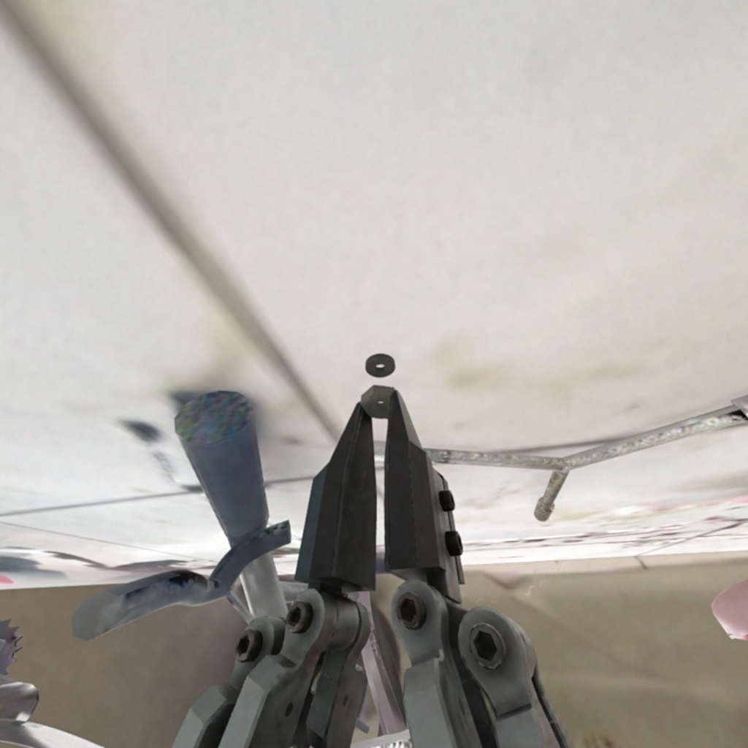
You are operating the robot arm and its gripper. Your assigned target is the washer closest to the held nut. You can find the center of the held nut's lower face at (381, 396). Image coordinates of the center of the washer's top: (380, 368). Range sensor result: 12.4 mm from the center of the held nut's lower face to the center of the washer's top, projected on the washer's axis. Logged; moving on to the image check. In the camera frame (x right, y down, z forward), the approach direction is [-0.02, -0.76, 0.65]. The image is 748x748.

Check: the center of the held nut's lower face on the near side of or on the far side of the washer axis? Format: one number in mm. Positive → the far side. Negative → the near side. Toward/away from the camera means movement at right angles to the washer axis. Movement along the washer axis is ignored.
+3.0
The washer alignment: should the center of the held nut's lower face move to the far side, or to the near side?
near side
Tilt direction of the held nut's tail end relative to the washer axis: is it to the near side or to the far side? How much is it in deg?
near side, 6.7°
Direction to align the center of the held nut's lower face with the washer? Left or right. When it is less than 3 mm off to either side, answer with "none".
none
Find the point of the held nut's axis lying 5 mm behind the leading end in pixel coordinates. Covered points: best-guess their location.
(380, 405)
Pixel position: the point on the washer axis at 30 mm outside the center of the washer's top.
(383, 431)
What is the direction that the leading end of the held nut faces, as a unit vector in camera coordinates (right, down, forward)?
[0.04, -0.68, 0.73]
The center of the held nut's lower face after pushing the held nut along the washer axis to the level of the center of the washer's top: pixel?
(380, 373)
